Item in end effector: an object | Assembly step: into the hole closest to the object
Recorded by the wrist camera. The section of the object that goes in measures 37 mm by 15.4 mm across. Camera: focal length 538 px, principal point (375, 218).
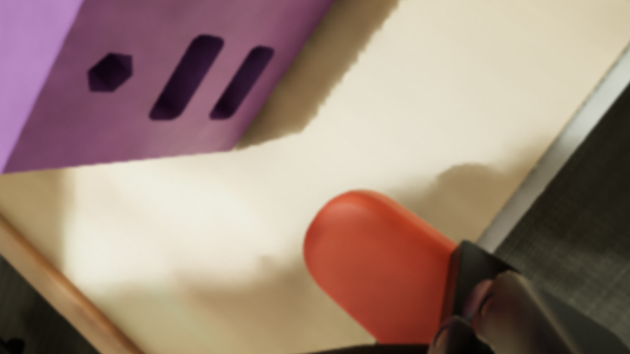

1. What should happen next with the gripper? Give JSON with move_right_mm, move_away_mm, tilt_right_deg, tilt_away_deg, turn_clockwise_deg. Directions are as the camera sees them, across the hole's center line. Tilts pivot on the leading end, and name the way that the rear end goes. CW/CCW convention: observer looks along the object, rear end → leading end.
{"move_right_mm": -0.4, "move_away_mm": 0.1, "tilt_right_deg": -7, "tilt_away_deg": 0, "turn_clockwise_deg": -1}
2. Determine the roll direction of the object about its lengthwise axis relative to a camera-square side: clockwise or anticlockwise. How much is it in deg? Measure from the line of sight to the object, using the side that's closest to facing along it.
Anticlockwise, 24°
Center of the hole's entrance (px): (186, 79)
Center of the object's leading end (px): (319, 215)
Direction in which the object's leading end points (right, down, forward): [-0.78, -0.61, 0.15]
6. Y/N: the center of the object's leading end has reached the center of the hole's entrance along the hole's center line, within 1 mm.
No
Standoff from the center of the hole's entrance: 69.5 mm
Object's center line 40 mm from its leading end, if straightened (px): (403, 301)
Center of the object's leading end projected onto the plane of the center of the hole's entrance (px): (187, 78)
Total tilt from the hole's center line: 7°
